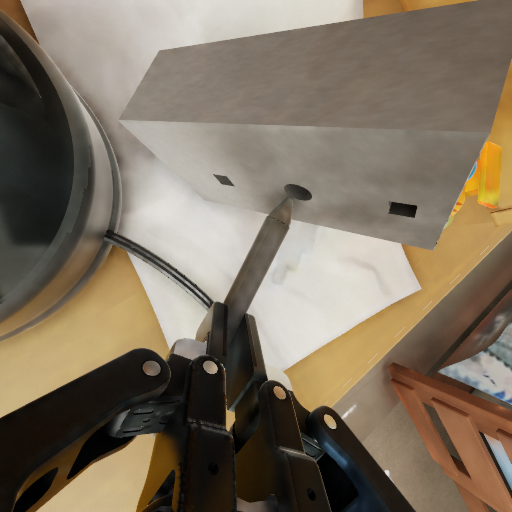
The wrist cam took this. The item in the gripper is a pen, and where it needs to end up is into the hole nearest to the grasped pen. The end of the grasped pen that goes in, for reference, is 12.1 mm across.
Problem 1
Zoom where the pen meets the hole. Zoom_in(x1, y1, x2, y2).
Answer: zoom_in(220, 150, 340, 270)
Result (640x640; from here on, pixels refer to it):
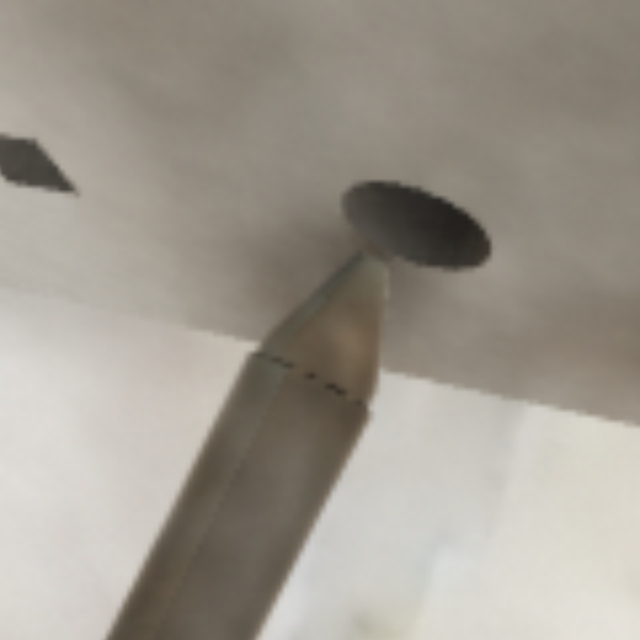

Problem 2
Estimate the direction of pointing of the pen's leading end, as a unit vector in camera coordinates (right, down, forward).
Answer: [0.45, -0.89, -0.07]

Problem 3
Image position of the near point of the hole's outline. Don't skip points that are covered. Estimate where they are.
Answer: (430, 192)

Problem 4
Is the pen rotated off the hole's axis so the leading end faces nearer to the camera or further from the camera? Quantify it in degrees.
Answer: 13.9° nearer

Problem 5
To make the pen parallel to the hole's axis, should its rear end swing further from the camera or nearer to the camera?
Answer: Nearer

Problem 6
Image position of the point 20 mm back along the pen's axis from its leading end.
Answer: (270, 462)

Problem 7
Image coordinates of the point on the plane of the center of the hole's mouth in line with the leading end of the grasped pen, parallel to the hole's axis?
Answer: (381, 240)

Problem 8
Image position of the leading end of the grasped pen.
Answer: (375, 255)

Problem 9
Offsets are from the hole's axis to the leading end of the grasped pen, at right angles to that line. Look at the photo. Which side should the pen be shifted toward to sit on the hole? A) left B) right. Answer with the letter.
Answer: B

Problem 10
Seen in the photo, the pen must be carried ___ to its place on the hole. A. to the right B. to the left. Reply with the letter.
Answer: A

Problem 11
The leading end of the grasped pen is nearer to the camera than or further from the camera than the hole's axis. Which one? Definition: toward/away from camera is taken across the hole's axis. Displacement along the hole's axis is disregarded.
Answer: Further

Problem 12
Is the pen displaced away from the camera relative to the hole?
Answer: Yes

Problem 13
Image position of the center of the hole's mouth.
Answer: (415, 227)

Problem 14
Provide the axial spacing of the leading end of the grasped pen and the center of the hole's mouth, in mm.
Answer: 2
